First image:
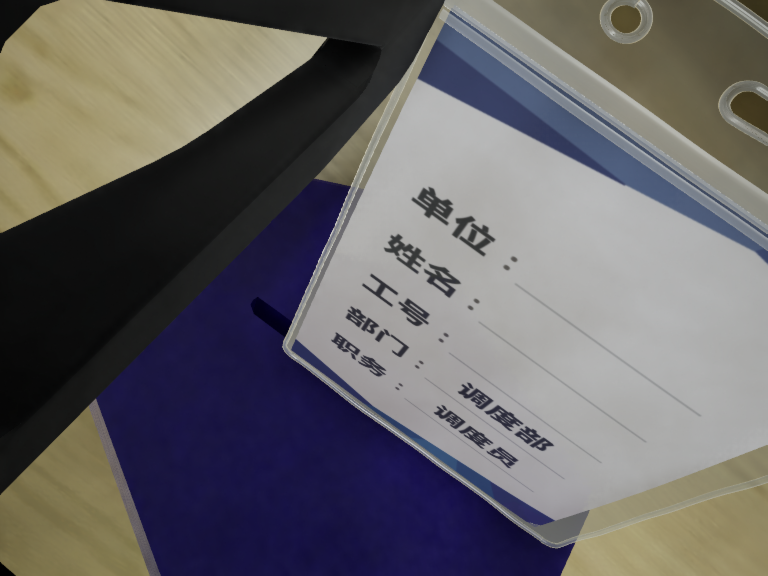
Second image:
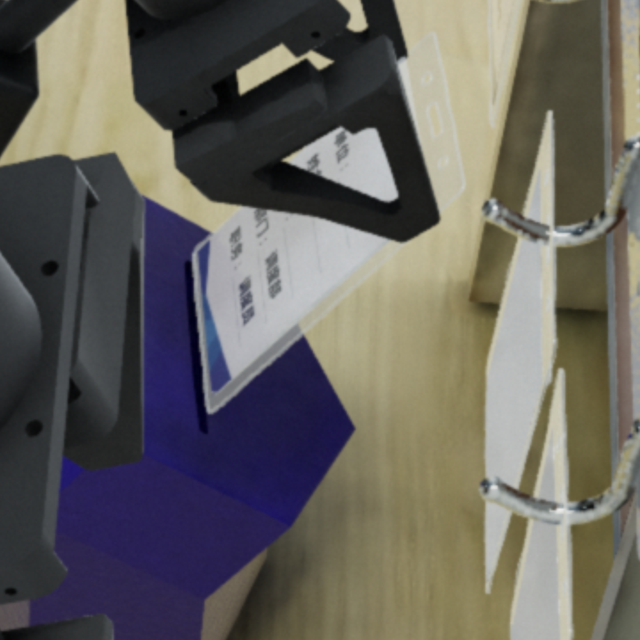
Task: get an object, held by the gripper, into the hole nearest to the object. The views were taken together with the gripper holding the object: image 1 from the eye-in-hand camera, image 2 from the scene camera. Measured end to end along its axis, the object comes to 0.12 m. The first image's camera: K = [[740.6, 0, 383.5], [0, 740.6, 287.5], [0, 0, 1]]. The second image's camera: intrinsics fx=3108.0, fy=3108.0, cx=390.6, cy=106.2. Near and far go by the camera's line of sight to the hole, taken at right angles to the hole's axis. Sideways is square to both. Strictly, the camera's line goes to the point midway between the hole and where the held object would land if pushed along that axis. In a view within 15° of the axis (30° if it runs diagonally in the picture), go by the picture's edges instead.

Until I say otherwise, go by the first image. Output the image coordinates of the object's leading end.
x=414, y=447
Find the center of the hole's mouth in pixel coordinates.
x=377, y=395
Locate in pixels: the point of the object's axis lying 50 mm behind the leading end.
x=511, y=369
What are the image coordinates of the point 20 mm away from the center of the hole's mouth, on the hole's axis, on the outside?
x=402, y=368
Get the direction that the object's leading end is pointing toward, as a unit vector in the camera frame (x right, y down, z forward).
[-0.29, 0.44, 0.85]
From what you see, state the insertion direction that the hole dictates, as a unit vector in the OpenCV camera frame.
[-0.29, 0.43, 0.86]
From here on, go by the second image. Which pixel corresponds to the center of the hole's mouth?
x=195, y=344
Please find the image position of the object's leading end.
x=198, y=332
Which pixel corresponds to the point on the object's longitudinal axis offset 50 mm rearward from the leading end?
x=300, y=241
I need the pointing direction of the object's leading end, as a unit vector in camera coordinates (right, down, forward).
[-0.67, 0.60, 0.43]
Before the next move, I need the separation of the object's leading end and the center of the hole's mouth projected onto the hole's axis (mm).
14.3 mm
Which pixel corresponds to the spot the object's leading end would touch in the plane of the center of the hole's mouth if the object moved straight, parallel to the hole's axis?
x=170, y=358
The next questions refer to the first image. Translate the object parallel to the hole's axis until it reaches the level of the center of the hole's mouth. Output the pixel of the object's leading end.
x=395, y=462
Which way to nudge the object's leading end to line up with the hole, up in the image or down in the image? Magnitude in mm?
Up, 16.3 mm
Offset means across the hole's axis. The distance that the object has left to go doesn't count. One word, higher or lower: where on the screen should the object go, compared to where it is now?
higher
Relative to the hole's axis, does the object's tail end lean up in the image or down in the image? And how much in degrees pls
Up, 1°
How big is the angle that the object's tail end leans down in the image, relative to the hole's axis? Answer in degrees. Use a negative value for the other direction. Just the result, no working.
-1
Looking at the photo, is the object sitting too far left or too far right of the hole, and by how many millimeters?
Too far right, 4.5 mm
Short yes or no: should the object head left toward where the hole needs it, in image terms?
Yes
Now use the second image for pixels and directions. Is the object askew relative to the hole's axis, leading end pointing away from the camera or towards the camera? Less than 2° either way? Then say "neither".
neither
